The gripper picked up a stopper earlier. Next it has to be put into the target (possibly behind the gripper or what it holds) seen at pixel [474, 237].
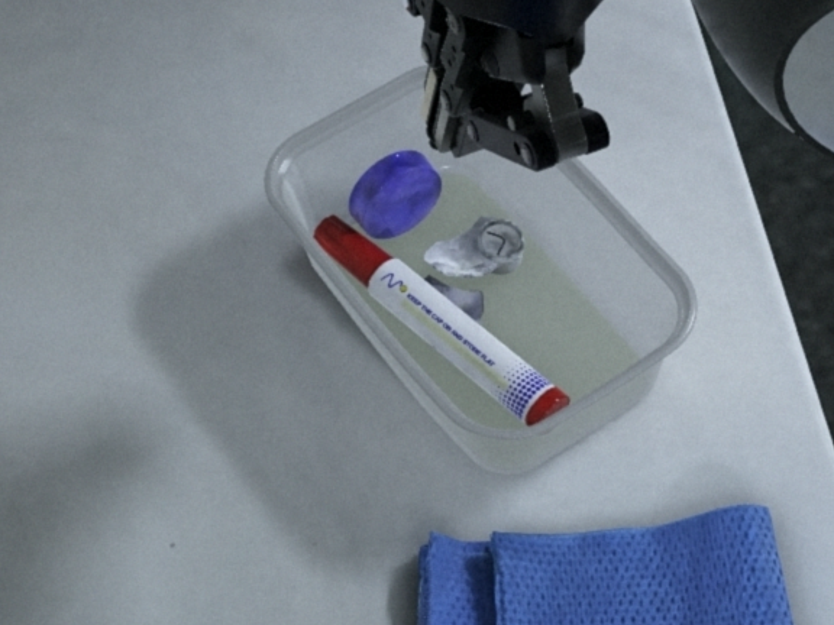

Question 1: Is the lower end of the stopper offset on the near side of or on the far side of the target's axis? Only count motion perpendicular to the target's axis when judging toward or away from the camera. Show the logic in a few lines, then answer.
Leading end at x=436, y=144, target at x=474, y=237
Gap along the axis ≈ 60.8 mm
Pushed straight in, it lands at x=445, y=244
Its miss has a component of 5.3 px to the near side
Scale that way ≈ 2.06 px/mm
Offset = 5.3 / 2.06 = 2.6 mm
Answer: Near side

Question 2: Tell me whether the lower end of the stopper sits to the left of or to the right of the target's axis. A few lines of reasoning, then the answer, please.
Leading end at x=436, y=144, target at x=474, y=237
Gap along the axis ≈ 60.8 mm
Pushed straight in, it lands at x=445, y=244
Its miss has a component of 29.8 px left
Scale that way ≈ 2.57 px/mm
Offset = 29.8 / 2.57 = 11.6 mm
Answer: Left
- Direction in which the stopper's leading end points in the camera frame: [-0.18, 0.42, 0.89]
